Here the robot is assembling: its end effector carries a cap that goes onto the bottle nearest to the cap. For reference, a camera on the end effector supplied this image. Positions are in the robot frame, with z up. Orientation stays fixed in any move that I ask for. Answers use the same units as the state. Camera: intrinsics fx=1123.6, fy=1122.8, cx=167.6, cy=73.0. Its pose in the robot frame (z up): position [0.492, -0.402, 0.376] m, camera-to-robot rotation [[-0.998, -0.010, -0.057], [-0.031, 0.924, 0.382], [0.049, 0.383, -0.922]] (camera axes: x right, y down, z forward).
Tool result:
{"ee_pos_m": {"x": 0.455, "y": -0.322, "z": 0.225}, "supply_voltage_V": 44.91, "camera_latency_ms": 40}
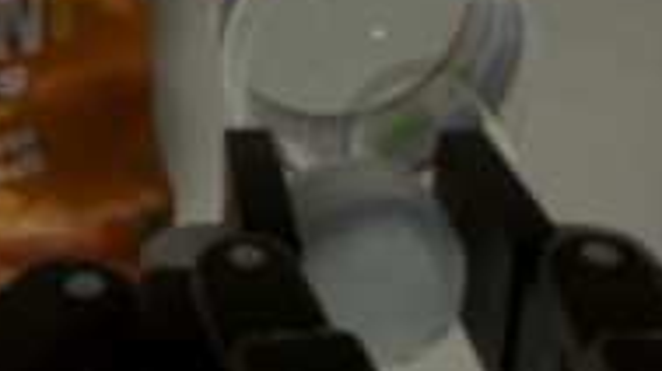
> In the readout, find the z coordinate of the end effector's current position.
0.225
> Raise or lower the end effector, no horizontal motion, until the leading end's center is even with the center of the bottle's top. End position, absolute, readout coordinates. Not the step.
{"x": 0.455, "y": -0.322, "z": 0.190}
